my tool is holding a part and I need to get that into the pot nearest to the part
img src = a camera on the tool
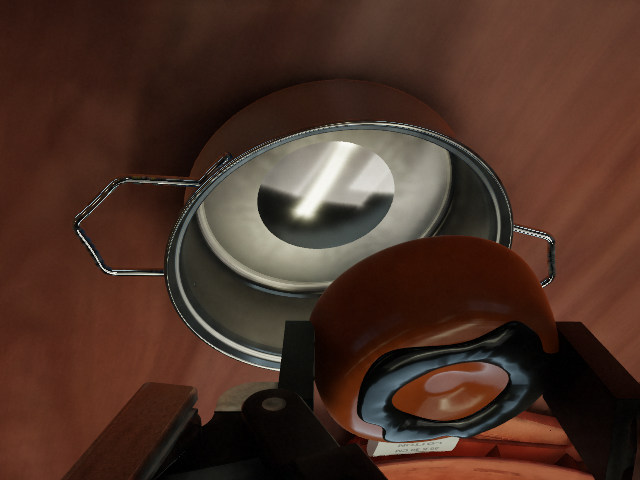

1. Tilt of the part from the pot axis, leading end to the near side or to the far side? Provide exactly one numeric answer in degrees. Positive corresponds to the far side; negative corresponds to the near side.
-4
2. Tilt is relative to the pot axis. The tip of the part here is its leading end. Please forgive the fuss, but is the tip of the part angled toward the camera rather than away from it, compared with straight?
Yes
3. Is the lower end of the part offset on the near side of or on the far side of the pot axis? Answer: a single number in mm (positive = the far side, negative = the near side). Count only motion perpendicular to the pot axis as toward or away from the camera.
0
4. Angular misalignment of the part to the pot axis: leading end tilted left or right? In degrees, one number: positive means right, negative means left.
0
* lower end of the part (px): [417, 307]
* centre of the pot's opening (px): [342, 269]
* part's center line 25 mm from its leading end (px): [445, 391]
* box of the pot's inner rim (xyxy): [169, 126, 506, 370]
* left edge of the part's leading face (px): [312, 336]
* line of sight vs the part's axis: 56°
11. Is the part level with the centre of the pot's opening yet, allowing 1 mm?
no
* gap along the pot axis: 20 mm
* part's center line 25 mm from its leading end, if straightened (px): [444, 388]
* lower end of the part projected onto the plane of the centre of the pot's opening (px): [400, 253]
